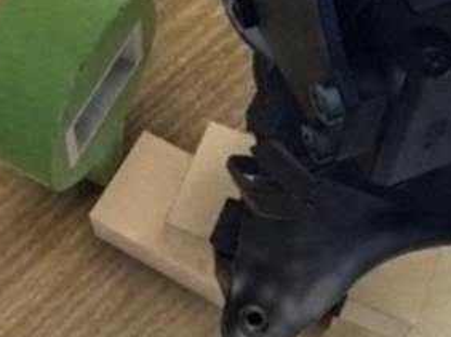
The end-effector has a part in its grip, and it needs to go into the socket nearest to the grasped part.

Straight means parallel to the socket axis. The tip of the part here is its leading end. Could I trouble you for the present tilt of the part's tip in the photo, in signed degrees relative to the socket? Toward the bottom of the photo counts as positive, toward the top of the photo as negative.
+4.7°
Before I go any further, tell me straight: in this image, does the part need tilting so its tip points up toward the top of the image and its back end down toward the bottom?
Yes
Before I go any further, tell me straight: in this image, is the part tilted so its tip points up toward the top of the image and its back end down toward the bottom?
No
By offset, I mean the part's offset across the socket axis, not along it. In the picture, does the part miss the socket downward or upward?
It misses downward in the picture.
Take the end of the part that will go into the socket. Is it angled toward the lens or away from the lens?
Toward the lens
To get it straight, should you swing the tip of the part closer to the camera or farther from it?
farther
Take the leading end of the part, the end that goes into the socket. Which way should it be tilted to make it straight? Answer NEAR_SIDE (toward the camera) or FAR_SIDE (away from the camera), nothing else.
FAR_SIDE
